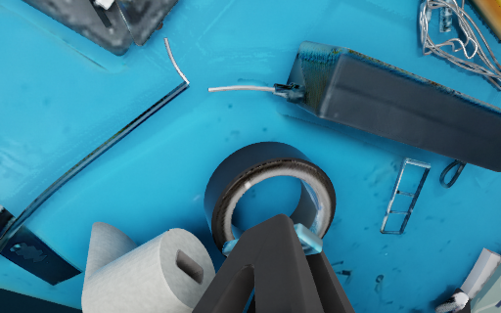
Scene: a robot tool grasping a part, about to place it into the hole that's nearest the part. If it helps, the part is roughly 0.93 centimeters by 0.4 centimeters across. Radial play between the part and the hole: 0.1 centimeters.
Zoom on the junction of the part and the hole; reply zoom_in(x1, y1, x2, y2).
zoom_in(140, 103, 350, 313)
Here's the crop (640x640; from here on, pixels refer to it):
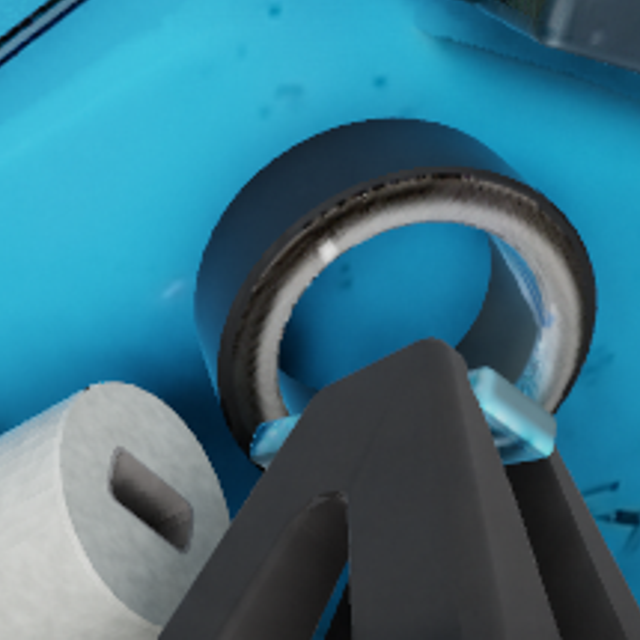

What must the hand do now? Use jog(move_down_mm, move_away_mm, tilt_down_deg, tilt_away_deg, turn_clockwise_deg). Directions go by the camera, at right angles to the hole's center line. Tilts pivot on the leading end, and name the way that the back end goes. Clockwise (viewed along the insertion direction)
jog(-2.5, 0.4, -9, 22, 3)
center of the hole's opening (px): (151,500)
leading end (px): (285,462)
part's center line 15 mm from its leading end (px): (396,439)
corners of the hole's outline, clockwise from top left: (118,445), (192,506), (185,555), (108,494)
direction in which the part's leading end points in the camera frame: [-0.66, 0.30, 0.68]
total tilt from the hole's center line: 23 deg
